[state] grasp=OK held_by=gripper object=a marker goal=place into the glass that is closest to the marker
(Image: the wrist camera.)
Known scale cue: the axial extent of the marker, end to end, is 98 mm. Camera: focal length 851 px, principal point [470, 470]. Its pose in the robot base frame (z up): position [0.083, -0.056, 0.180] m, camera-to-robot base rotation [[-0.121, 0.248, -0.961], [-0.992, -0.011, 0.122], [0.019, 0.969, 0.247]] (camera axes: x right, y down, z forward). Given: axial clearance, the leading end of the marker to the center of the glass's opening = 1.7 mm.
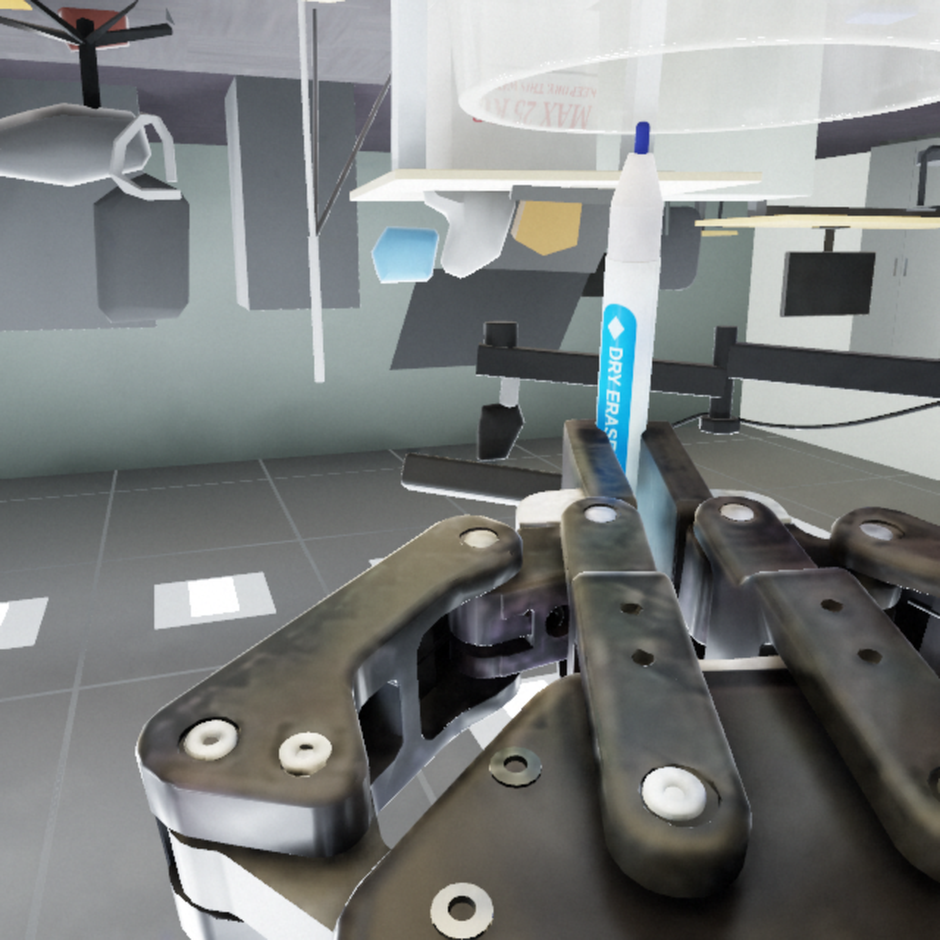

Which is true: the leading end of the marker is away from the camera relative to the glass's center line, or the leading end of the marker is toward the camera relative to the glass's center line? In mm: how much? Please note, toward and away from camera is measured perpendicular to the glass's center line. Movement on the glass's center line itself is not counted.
5.5 mm away
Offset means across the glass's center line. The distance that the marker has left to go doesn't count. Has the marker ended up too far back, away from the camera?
Yes
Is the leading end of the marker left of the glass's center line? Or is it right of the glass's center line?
left
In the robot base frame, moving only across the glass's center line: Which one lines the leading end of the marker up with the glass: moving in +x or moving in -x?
+x
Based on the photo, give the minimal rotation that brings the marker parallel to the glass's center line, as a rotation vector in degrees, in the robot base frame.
[2, 11, 0]
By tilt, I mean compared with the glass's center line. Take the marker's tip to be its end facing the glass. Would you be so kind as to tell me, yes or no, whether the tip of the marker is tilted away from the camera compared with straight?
No
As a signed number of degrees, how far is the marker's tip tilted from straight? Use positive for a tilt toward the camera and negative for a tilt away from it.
+11°
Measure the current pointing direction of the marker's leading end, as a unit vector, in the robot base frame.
[0.20, -0.03, -0.98]
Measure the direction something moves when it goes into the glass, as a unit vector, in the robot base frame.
[0.00, 0.00, -1.00]
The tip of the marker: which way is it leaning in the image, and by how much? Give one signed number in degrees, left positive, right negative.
-3°
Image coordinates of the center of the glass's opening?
[711, 100]
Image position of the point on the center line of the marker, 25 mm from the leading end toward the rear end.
[632, 273]
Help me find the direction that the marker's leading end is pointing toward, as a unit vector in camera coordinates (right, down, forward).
[-0.01, -0.90, -0.44]
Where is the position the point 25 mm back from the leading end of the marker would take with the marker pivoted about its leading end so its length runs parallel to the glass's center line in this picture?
[638, 277]
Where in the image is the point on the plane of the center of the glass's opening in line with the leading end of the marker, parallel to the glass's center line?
[643, 109]
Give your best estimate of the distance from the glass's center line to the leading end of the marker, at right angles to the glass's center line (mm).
11.7
